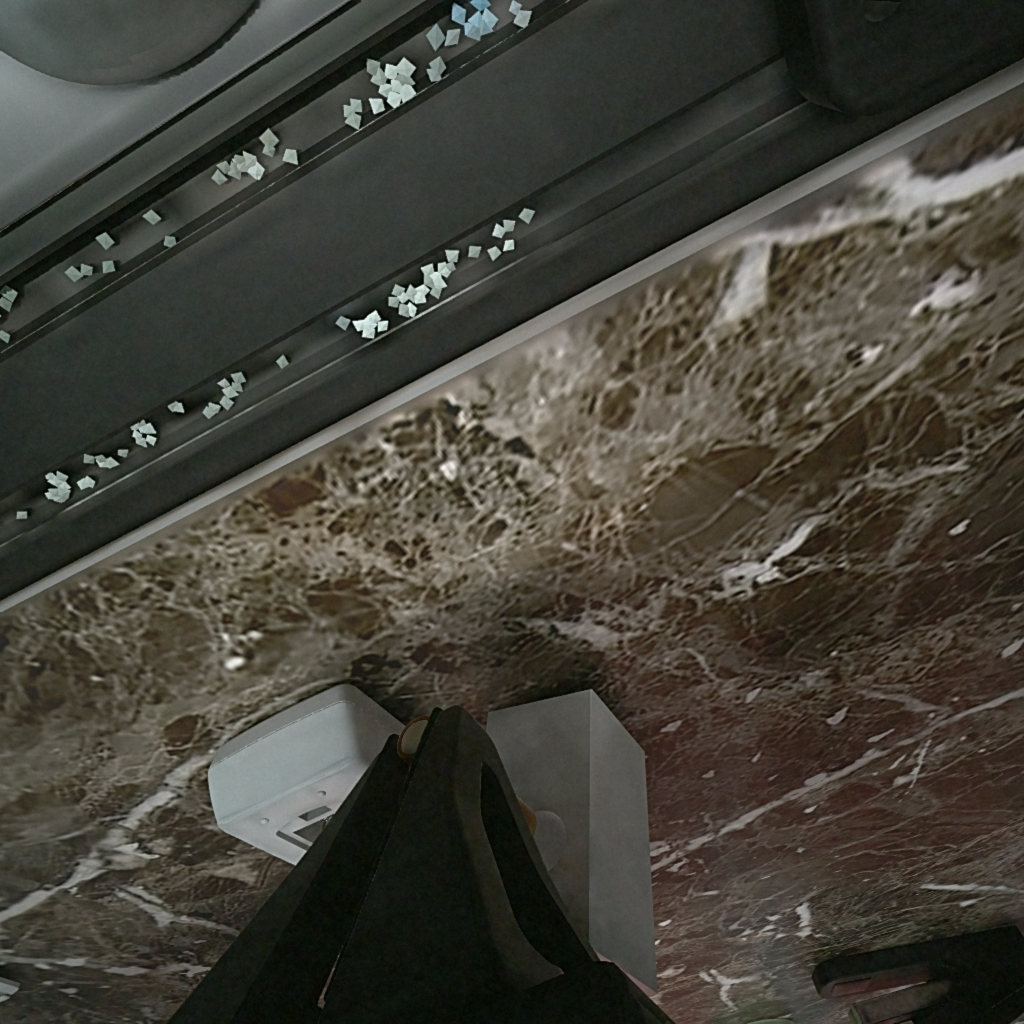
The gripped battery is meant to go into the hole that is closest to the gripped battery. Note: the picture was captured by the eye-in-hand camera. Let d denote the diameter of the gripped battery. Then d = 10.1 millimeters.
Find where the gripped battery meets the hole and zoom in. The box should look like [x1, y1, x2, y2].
[450, 760, 590, 900]
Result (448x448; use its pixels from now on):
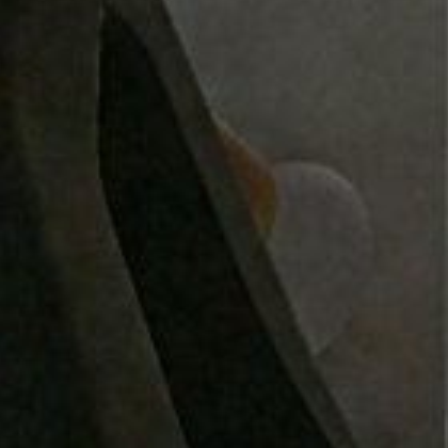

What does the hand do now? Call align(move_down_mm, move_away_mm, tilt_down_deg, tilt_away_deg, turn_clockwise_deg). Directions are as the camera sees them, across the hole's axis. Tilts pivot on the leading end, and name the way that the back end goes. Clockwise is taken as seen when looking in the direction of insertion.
align(-0.3, -4.2, 2, -3, 0)

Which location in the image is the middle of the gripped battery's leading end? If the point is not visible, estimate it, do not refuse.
(229, 226)

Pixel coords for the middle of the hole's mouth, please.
(282, 262)

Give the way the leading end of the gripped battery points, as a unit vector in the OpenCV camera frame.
[0.51, 0.69, 0.52]

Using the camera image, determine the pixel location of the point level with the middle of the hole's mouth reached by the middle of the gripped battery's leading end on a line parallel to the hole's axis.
(242, 236)
